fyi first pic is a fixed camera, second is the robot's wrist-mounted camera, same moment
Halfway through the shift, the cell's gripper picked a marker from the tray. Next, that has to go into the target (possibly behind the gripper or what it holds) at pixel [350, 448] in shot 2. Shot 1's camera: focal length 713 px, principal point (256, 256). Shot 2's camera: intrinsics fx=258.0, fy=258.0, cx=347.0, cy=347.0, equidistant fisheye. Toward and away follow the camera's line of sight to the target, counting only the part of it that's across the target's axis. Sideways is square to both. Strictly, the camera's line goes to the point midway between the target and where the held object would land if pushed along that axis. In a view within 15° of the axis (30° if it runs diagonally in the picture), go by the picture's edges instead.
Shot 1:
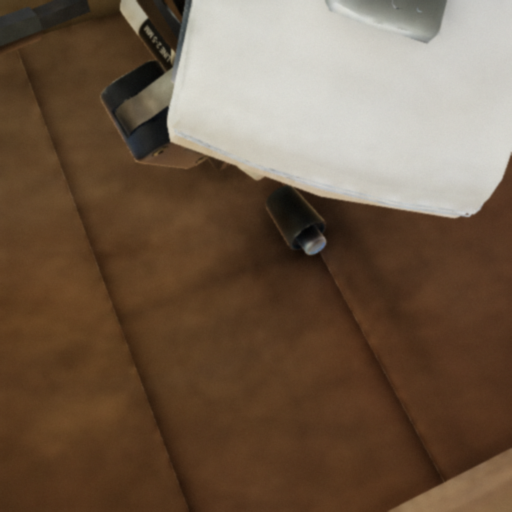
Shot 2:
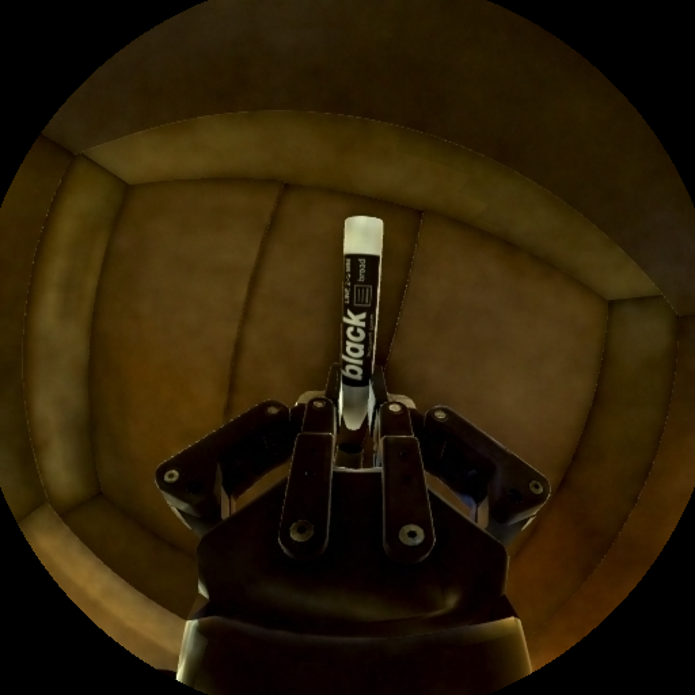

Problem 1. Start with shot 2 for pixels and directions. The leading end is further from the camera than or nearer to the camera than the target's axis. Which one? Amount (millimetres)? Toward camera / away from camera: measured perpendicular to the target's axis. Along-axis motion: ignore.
0.2 mm nearer
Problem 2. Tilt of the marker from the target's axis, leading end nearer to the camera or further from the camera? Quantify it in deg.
12.3° further
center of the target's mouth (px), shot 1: (279, 197)
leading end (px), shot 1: (262, 174)
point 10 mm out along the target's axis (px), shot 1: (268, 181)
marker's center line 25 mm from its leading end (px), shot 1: (232, 132)
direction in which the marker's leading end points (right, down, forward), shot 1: [0.56, 0.80, -0.21]
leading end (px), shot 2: (353, 426)
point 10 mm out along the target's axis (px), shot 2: (352, 432)
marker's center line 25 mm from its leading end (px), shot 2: (355, 386)
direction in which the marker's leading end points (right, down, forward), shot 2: [-0.04, 0.96, 0.26]
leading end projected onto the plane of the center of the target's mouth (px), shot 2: (350, 448)
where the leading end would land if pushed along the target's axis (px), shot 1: (279, 197)
